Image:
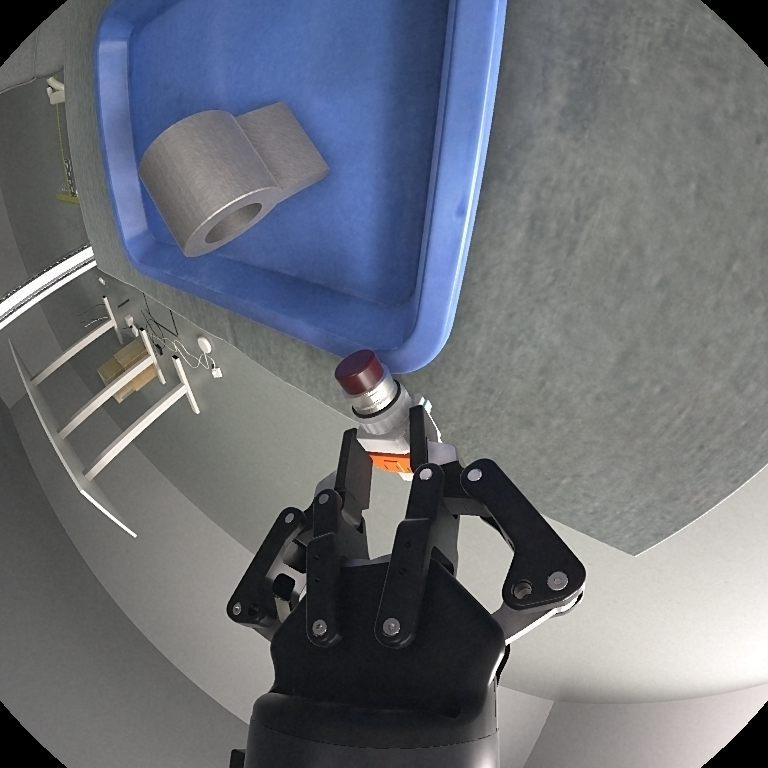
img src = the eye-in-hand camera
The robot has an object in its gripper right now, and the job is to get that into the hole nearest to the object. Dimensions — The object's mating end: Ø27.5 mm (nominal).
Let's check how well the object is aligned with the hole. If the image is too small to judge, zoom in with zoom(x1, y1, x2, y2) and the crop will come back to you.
zoom(70, 50, 520, 500)
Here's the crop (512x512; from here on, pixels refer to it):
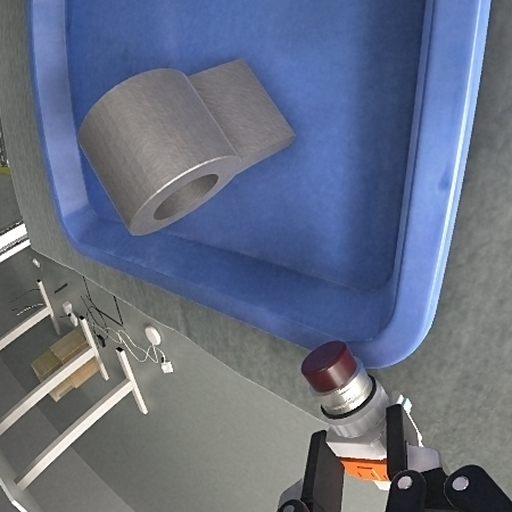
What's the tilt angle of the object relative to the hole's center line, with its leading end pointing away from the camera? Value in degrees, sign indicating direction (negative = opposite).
-11
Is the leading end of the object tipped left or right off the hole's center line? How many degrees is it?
0°
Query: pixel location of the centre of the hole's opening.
(186, 197)
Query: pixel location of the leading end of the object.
(321, 355)
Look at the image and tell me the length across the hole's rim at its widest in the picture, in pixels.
77
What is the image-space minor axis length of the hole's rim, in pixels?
20
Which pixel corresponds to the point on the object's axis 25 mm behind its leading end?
(351, 400)
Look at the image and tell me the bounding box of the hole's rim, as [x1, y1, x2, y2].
[153, 174, 218, 220]
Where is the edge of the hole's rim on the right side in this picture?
(218, 176)
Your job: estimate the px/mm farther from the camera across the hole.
0.7
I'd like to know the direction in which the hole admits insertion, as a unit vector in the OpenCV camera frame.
[-0.51, -0.79, -0.34]
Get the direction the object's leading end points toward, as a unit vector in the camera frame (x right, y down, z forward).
[-0.46, -0.73, -0.51]
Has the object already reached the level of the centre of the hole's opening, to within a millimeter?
No
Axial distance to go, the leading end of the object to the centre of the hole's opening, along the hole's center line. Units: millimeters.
82 mm
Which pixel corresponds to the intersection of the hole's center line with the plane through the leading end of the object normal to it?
(299, 369)
